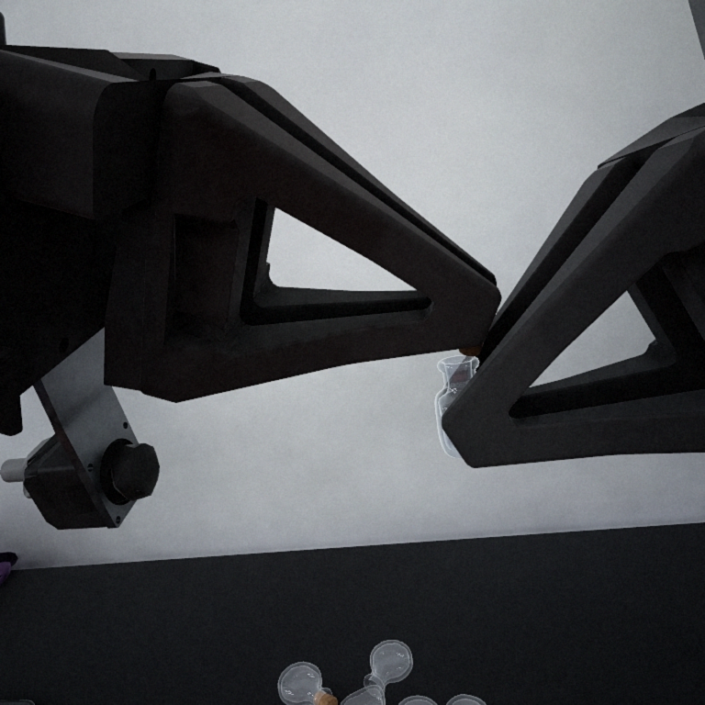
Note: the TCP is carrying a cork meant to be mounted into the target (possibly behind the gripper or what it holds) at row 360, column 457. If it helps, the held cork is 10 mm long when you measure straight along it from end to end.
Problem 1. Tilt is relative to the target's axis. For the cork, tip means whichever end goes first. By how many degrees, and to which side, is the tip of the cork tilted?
13° to the left
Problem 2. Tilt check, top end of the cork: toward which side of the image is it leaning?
Right
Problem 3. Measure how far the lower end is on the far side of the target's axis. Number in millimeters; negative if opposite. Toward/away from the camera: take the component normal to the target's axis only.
+0.7
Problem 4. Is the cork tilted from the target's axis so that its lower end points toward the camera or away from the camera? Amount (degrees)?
away, 5°
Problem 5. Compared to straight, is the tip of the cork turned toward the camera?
No
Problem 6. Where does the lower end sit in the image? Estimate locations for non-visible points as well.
[468, 354]
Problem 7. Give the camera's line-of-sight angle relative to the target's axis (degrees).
77°
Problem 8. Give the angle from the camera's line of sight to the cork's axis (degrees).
73°
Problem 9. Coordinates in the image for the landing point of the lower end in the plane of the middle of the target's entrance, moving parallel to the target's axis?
[469, 358]
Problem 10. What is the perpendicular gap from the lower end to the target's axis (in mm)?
3.0 mm
